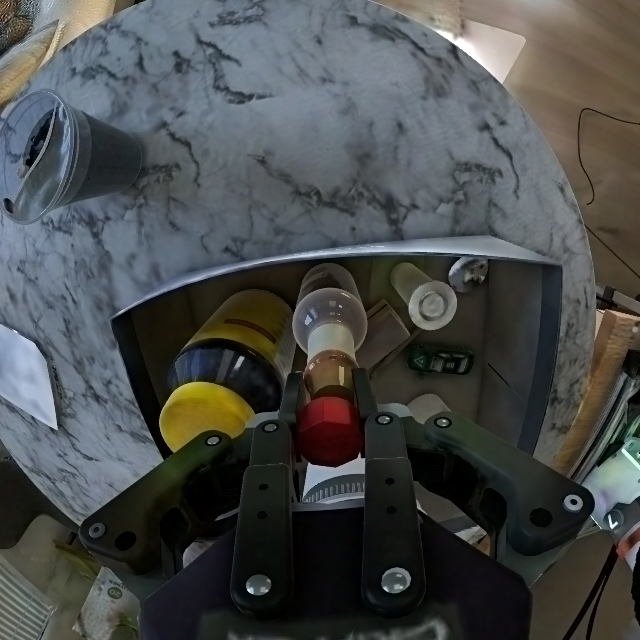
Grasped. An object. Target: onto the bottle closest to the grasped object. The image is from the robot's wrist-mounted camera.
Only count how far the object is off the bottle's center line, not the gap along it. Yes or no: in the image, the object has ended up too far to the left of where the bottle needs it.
Yes
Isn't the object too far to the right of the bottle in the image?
No
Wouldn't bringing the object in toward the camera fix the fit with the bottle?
Yes
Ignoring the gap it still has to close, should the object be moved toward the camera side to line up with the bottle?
Yes
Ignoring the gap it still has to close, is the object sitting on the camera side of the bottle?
No
